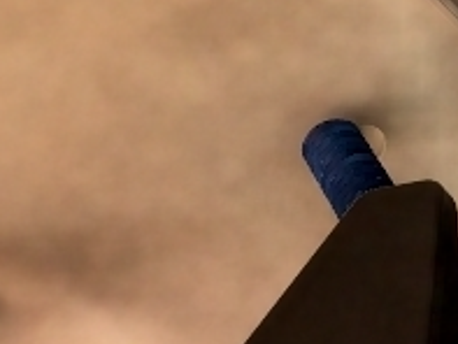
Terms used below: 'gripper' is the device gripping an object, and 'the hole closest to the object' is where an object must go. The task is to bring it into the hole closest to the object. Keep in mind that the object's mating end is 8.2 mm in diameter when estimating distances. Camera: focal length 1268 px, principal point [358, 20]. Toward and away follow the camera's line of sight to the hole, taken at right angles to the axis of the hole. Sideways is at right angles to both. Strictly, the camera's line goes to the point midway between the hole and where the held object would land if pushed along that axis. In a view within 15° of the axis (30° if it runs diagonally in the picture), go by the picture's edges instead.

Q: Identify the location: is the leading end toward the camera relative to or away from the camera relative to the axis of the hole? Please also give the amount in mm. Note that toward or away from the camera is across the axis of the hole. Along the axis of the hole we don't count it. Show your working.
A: Leading end at [330, 142], hole at [354, 152]
Gap along the axis ≈ 2.0 mm
Pushed straight in, it lands at [324, 133]
Its miss has a component of 31.6 px toward the camera
Scale that way ≈ 5.01 px/mm
Offset = 31.6 / 5.01 = 6.3 mm
Answer: 6.3 mm toward
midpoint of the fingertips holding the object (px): [426, 220]
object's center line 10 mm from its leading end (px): [357, 187]
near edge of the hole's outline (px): [342, 132]
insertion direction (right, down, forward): [-0.40, -0.57, 0.72]
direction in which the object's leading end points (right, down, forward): [-0.36, -0.49, 0.80]
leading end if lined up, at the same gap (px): [360, 161]
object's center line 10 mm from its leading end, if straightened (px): [360, 193]
